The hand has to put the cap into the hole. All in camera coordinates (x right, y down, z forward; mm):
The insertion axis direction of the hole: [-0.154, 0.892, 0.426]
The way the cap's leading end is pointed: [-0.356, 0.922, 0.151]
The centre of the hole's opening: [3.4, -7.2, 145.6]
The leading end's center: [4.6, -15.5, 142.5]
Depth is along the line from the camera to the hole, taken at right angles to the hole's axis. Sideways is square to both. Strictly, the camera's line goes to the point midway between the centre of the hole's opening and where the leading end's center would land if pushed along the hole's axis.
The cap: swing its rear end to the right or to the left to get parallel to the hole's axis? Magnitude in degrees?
11 deg left
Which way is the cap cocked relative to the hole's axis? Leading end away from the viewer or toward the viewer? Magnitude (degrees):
17 deg toward
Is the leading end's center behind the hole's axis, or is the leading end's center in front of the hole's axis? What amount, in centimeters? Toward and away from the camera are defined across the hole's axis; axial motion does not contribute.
0.1 cm behind
